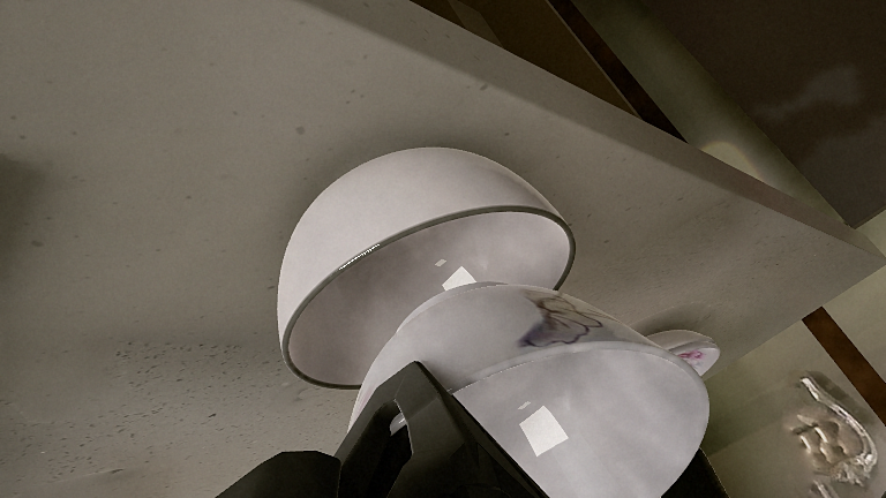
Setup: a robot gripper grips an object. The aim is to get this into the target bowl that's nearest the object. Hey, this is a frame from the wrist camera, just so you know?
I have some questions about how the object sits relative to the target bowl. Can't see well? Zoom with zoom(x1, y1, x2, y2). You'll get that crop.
zoom(210, 8, 700, 498)
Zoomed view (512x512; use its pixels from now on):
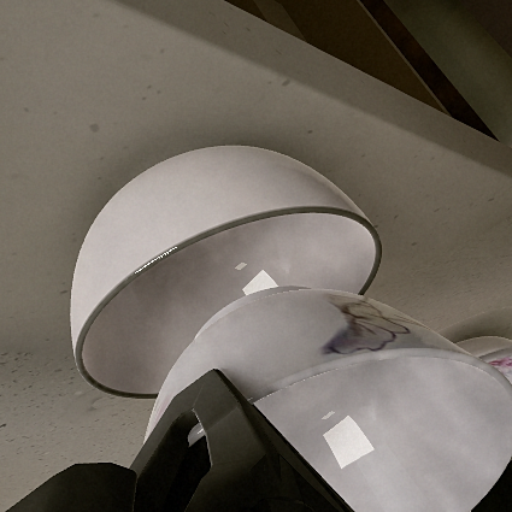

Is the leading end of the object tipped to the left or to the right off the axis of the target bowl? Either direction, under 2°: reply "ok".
ok

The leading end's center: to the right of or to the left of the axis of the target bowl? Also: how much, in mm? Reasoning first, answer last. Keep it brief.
Leading end at (268, 349), target bowl at (237, 317)
Gap along the axis ≈ 12.5 mm
Pushed straight in, it lands at (254, 319)
Its miss has a component of 14.6 px to the right
Scale that way ≈ 2.88 px/mm
Offset = 14.6 / 2.88 = 5.1 mm
Final answer: Right, 5.1 mm

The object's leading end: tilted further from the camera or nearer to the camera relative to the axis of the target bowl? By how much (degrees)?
Further, 18°

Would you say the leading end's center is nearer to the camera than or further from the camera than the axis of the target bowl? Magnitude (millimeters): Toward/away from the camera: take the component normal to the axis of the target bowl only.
Further, 7.1 mm

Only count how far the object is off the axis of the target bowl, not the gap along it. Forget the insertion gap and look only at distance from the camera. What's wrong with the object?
Too far from the camera.

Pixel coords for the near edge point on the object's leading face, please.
(244, 294)

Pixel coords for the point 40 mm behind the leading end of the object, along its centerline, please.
(309, 445)

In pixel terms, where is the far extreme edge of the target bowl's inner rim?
(261, 368)

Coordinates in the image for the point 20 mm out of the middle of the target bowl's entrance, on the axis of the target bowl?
(260, 368)

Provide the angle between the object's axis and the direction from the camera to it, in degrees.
50°

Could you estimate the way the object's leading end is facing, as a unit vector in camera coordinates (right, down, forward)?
[-0.28, -0.60, 0.75]

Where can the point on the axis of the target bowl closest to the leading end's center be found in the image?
(251, 348)
